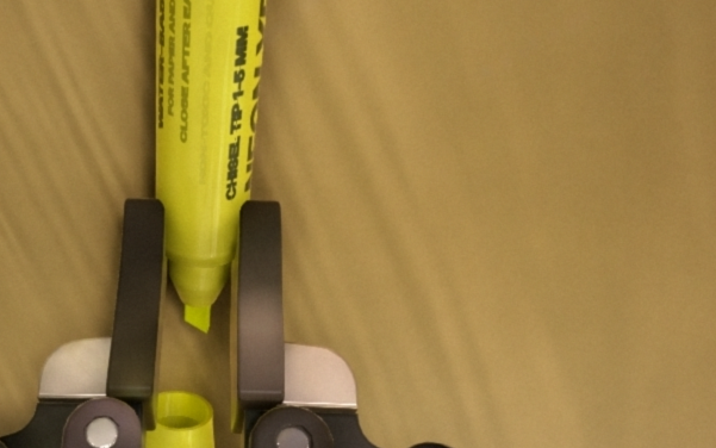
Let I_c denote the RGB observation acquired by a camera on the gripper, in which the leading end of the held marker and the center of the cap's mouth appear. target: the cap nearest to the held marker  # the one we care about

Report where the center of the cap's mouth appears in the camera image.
(178, 410)

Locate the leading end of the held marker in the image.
(201, 328)

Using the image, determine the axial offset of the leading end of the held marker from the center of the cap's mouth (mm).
18 mm

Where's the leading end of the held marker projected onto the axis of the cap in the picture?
(181, 334)

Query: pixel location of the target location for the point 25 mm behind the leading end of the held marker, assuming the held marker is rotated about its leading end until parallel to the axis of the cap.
(208, 212)

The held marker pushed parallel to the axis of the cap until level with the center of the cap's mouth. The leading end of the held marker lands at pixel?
(196, 403)

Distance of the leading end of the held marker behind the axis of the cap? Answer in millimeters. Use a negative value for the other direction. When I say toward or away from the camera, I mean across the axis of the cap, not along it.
3

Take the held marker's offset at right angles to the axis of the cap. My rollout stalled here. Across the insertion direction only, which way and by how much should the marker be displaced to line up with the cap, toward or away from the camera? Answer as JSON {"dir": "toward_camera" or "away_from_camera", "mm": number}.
{"dir": "toward_camera", "mm": 3}

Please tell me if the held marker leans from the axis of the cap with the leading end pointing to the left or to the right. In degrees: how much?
Right, 1°

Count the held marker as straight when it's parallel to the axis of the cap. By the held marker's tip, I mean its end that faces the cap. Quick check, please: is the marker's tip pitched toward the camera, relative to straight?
No
